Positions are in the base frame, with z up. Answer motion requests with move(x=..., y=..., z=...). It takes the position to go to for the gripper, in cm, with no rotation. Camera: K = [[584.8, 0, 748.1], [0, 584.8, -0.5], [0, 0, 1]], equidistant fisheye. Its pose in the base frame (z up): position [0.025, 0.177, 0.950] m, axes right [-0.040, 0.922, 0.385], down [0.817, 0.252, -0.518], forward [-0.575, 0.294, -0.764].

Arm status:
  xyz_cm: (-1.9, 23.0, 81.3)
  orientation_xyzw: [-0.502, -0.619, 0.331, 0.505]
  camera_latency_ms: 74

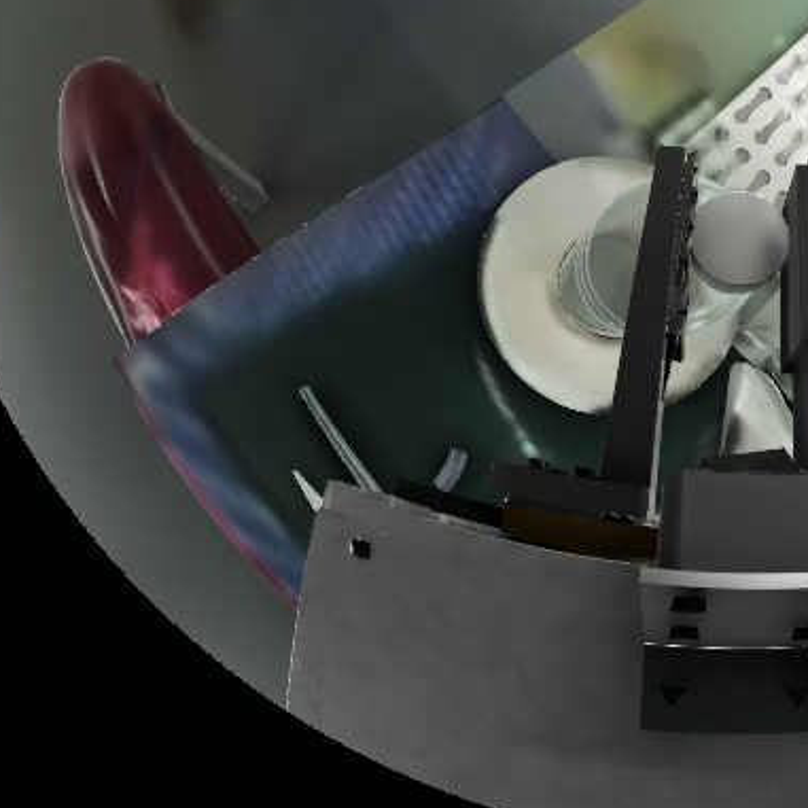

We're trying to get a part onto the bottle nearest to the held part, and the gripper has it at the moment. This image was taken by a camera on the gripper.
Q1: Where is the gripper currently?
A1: (-1.9, 23.0, 81.3)
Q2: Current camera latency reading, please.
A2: 74 ms
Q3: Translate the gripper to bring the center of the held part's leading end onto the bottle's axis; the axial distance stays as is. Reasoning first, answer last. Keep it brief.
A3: Now at (-1.9, 23.0, 81.3)
Move by (-0.9, 0.3, 0.0)
x: -1.9 - 0.9 = -2.8
y: 23.0 + 0.3 = 23.3
z: 81.3 + 0.0 = 81.3
So: move(x=-2.8, y=23.3, z=81.3)
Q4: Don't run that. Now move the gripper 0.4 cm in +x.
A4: move(x=-1.5, y=23.0, z=81.3)
